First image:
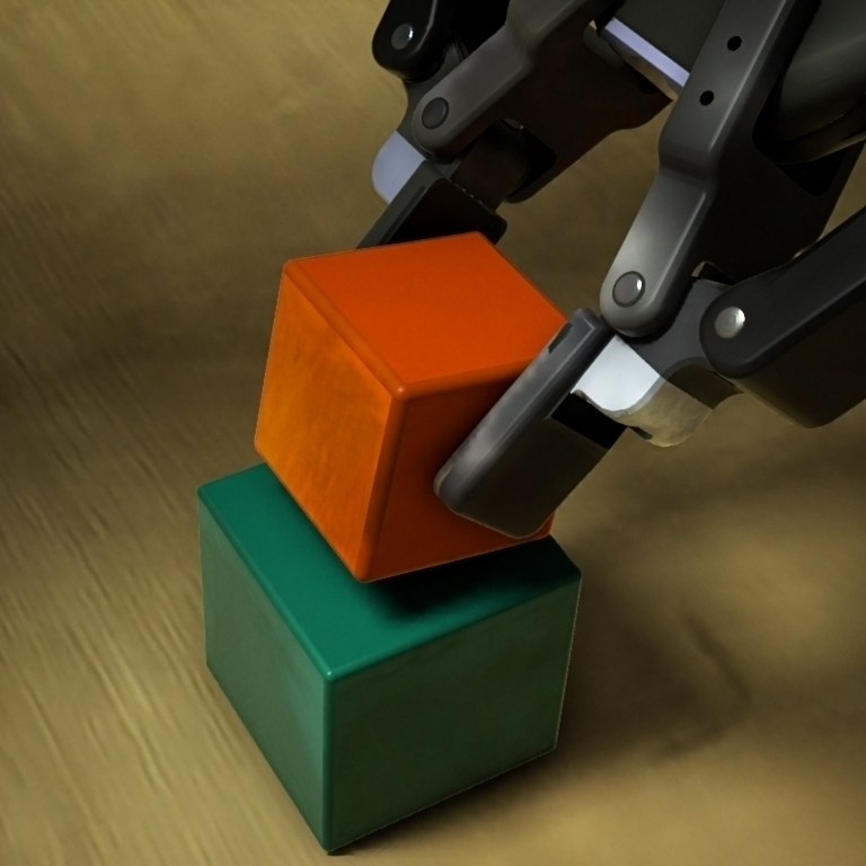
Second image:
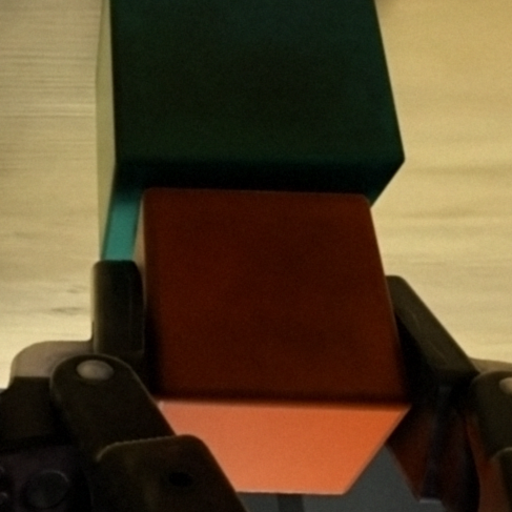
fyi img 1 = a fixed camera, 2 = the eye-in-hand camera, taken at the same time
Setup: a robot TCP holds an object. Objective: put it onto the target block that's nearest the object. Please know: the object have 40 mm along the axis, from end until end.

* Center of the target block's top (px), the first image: (387, 527)
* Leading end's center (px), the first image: (400, 494)
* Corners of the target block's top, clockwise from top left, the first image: (193, 483), (438, 395), (587, 572), (327, 680)
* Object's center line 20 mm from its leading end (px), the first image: (421, 401)
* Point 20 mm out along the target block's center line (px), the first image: (391, 445)
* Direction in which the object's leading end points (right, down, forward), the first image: [-0.19, 0.79, 0.58]
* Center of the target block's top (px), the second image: (235, 223)
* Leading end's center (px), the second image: (237, 248)
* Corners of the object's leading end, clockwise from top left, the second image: (142, 182), (370, 189), (317, 303), (126, 297)
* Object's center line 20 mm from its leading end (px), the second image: (247, 343)
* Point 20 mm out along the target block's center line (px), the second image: (245, 322)
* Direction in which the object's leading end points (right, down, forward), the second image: [0.02, -0.80, 0.60]
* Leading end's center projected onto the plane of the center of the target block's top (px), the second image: (234, 217)
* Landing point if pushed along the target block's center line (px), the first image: (398, 519)
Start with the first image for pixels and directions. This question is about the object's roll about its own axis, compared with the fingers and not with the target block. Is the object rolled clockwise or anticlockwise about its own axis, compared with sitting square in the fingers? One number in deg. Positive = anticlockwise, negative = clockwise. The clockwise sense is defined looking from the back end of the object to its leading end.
0
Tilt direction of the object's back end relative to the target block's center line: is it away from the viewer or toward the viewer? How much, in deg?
8 deg away
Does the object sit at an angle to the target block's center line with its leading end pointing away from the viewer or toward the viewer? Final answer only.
Toward
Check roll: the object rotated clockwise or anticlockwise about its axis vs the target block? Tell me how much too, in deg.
0 deg
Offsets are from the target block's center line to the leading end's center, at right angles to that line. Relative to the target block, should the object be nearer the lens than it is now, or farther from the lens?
Nearer
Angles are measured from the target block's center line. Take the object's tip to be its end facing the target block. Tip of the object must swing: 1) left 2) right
2
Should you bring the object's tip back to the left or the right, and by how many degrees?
The right, 8°
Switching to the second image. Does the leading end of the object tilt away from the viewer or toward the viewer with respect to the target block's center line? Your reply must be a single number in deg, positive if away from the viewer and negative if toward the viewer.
11
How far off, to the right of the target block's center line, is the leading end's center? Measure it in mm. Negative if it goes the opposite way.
0
